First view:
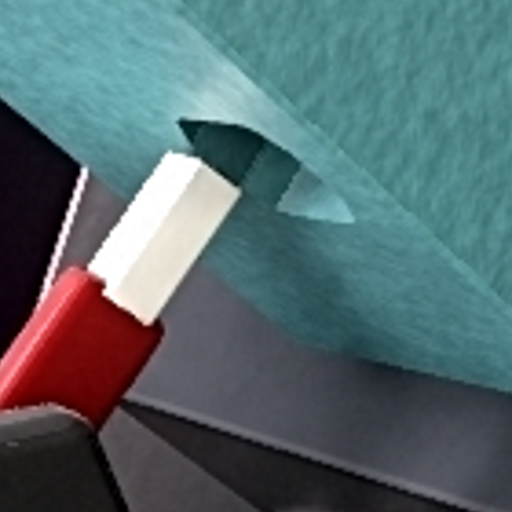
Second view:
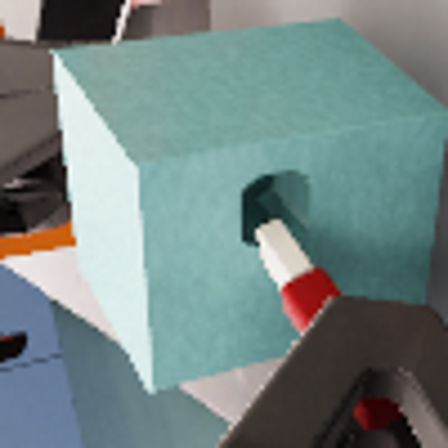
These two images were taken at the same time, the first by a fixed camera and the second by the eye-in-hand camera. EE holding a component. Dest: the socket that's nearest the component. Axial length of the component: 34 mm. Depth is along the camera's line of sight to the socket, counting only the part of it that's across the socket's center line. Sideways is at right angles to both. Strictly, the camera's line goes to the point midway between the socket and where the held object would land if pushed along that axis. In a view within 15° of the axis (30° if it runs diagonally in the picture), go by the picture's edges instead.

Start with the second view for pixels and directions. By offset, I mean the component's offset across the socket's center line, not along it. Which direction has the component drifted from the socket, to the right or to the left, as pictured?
It has drifted to the left.

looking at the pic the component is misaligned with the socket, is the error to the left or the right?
to the left

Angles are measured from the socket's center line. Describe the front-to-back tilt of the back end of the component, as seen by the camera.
Leaning away from the camera

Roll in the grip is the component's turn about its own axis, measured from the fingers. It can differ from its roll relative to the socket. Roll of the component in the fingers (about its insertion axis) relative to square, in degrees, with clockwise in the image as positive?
-14°

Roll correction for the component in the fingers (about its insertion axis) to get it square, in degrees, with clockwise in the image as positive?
14°

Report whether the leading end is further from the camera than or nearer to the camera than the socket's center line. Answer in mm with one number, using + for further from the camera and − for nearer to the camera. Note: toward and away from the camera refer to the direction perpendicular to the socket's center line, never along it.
2.9

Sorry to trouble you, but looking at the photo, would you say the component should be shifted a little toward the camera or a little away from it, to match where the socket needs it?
toward
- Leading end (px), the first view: (205, 170)
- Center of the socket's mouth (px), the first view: (265, 171)
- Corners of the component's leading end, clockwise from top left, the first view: (168, 150), (200, 158), (244, 191), (211, 181)
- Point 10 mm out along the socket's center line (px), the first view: (184, 302)
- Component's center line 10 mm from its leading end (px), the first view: (118, 297)
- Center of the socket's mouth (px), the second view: (276, 209)
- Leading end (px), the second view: (271, 241)
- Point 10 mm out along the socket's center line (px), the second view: (306, 246)
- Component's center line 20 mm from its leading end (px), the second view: (337, 337)
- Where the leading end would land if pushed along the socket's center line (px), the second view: (267, 236)
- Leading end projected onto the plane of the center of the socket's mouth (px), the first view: (215, 155)

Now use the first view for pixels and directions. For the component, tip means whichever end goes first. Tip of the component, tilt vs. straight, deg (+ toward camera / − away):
10°

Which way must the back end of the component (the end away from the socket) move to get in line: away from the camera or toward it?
Toward it

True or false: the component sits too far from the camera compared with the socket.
True

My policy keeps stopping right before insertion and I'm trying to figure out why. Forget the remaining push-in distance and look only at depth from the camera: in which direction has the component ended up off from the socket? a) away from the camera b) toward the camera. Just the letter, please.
a
